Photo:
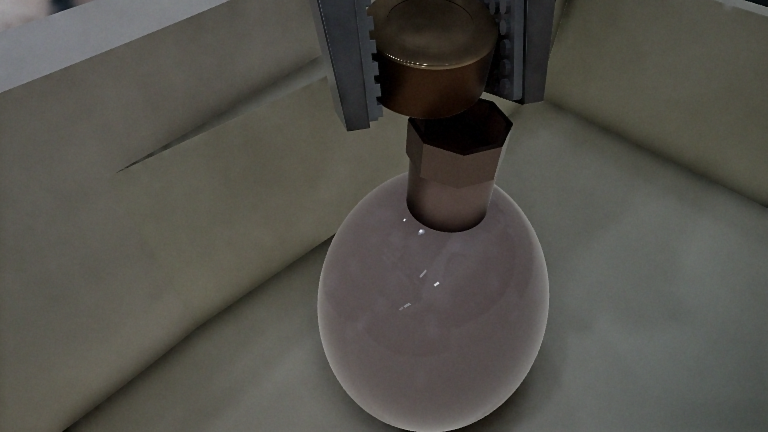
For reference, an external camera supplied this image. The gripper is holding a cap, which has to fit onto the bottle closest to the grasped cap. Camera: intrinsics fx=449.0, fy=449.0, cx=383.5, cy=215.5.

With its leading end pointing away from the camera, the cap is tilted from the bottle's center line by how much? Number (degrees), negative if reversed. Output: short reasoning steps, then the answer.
Leading end at [423, 77]
10 mm back along its center line: [428, 40]
If it were straight, that would be at [427, 36]
The difference has a component of 3.0 px closer to the camera
At about 2.18 px/mm, that's 3.0 / 2.18 = 1.4 mm
Its back end leans asin(1.4 / 10) = 8° that way, so its leading end points farther from the camera
So: +8
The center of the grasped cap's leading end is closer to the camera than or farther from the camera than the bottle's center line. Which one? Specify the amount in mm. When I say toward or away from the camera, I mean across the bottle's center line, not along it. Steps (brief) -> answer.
Leading end at [423, 77], bottle at [460, 121]
Gap along the axis ≈ 4.1 mm
Pushed straight on, it lands at [422, 92]
Its miss has a component of 25.2 px farther from the camera
Scale that way ≈ 2.44 px/mm
Offset = 25.2 / 2.44 = 10.3 mm
So: farther, 10.3 mm
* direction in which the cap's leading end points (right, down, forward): [-0.02, 0.55, 0.83]
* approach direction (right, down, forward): [-0.01, 0.67, 0.75]
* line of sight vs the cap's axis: 51 degrees
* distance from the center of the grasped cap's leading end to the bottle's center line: 14.3 mm
